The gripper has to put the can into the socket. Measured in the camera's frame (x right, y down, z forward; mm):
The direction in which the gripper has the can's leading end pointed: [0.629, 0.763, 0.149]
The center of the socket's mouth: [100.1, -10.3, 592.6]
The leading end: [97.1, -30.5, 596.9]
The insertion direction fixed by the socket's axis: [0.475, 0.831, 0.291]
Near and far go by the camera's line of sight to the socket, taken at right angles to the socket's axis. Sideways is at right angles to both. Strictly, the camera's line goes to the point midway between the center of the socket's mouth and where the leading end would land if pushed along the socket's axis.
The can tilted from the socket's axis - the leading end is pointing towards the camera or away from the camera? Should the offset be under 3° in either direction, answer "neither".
Towards
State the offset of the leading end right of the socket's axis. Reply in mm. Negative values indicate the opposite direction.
+6
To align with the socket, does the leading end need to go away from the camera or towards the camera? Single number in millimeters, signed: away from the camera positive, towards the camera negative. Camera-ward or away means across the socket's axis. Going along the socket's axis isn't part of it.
-11
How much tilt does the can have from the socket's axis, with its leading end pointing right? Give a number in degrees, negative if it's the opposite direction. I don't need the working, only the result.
+10.9
